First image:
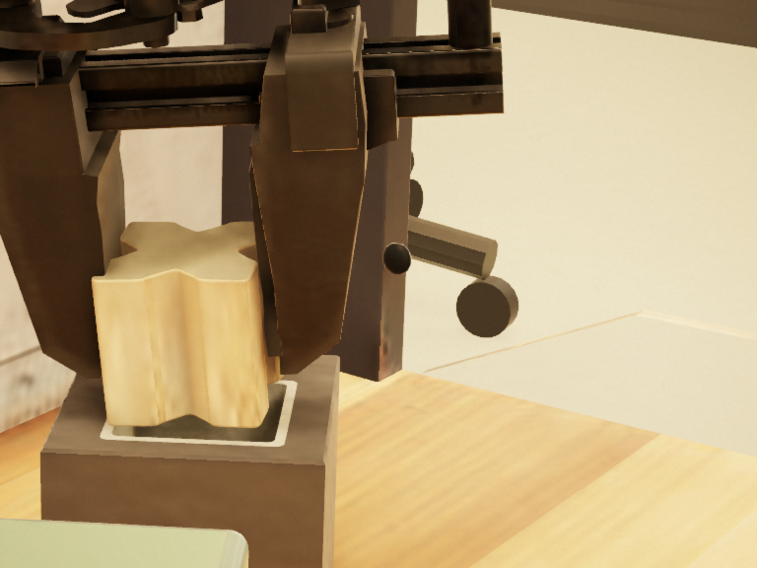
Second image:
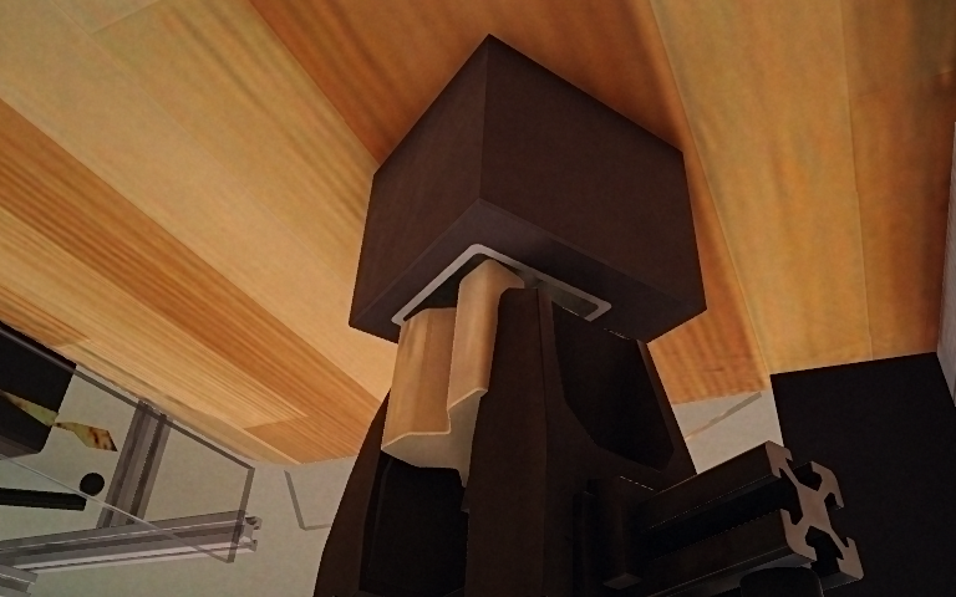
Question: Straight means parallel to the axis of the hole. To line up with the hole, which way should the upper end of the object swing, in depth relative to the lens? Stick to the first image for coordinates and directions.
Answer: Away from the lens
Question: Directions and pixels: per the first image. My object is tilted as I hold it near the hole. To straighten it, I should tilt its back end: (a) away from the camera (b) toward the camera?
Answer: a
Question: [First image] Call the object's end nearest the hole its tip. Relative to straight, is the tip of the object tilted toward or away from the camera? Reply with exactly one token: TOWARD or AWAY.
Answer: AWAY
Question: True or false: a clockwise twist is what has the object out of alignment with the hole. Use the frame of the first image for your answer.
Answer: True
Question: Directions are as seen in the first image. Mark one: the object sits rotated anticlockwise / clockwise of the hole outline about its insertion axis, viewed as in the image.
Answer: clockwise
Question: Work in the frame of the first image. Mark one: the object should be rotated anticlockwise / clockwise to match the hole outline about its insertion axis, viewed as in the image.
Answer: anticlockwise
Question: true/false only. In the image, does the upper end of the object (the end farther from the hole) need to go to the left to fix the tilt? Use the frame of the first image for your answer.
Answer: false
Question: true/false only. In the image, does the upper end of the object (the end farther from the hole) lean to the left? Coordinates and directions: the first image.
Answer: true
